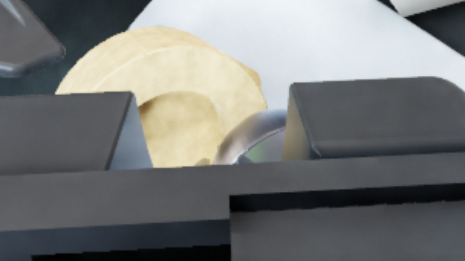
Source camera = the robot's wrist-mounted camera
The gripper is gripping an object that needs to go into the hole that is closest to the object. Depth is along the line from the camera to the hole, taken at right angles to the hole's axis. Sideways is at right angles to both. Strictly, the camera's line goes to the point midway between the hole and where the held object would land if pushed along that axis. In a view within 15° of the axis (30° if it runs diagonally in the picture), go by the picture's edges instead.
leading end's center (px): (256, 137)
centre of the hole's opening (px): (173, 161)
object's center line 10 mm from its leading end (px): (267, 156)
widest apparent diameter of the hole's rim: 153 px
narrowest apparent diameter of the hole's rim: 123 px
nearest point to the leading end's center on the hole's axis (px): (184, 177)
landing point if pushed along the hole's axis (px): (242, 124)
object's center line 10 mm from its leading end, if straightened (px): (270, 149)
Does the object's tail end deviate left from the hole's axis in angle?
yes
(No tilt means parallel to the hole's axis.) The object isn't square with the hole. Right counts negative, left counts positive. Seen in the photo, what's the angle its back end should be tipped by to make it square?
-14°
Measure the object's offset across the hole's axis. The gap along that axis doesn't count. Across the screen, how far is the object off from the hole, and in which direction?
27.5 mm to the right
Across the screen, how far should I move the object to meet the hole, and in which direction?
27.5 mm to the left
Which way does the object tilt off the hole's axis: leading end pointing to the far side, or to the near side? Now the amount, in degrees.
near side, 8°
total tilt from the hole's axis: 16°
